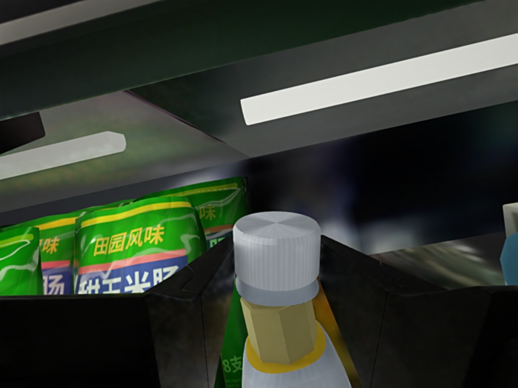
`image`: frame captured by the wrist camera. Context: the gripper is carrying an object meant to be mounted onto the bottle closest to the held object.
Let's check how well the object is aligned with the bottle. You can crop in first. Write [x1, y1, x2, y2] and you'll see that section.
[210, 210, 370, 370]
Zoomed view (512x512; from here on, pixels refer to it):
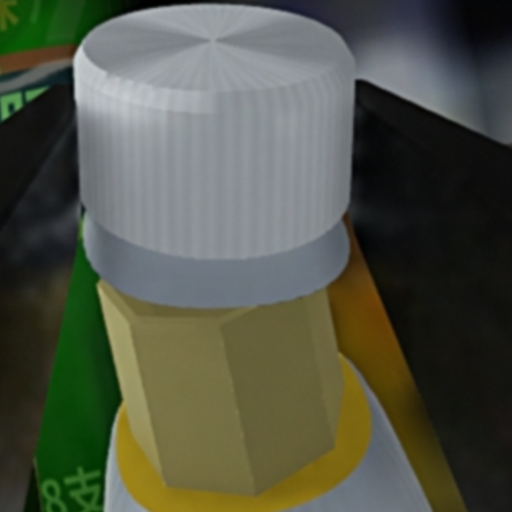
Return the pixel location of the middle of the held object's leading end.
(212, 220)
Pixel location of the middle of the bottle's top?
(207, 259)
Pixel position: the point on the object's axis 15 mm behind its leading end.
(212, 120)
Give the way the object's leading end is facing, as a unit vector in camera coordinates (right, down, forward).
[0.01, 0.98, 0.21]
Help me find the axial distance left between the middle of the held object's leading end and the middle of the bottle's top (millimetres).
5.6
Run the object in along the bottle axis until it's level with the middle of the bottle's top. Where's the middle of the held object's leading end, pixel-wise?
(220, 258)
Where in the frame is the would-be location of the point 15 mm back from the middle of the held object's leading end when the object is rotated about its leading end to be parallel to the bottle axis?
(190, 118)
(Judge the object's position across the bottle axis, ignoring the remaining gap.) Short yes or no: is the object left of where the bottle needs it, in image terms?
No
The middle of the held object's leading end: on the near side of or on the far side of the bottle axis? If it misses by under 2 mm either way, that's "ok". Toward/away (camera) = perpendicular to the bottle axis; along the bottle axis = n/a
ok
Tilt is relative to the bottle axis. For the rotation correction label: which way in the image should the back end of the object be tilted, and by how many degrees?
Left, 11°
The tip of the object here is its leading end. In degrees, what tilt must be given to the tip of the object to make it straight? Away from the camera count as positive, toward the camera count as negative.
-7°
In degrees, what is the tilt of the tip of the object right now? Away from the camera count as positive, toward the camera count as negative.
+7°
